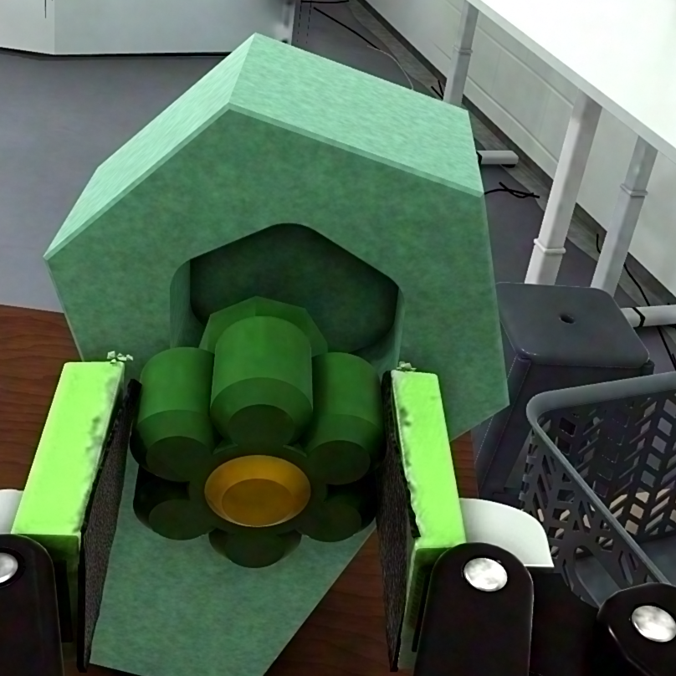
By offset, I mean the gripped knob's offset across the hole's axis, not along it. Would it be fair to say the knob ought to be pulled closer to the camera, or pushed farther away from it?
pulled

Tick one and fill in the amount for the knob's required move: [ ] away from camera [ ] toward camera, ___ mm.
Toward camera, 0.9 mm

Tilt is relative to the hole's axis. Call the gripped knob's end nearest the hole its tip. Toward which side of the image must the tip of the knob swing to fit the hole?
Right

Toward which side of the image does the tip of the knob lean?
Left

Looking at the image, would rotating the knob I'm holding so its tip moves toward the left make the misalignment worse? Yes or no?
Yes

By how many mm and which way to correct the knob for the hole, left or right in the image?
3.6 mm right

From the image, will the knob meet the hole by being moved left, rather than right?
No

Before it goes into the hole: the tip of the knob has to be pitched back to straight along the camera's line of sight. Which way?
Away from the lens

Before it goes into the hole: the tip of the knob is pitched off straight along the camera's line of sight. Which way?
Toward the lens

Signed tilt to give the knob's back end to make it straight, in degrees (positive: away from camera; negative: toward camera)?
-6°
